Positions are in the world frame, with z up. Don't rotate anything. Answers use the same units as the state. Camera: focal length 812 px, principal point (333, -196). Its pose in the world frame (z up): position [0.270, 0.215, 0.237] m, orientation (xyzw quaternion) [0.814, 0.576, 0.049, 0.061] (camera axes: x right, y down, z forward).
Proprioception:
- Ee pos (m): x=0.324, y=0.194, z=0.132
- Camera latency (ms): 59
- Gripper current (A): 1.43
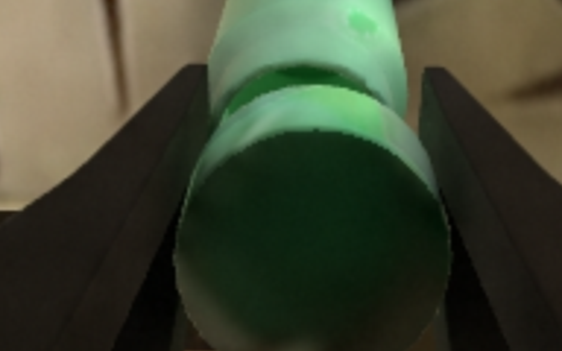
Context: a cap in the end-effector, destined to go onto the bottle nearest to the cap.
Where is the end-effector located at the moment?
x=0.324, y=0.194, z=0.132
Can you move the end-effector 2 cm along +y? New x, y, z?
x=0.324, y=0.214, z=0.132
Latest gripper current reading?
1.43 A
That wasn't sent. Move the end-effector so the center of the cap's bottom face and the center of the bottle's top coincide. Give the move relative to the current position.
x=-0.002, y=-0.001, z=-0.009
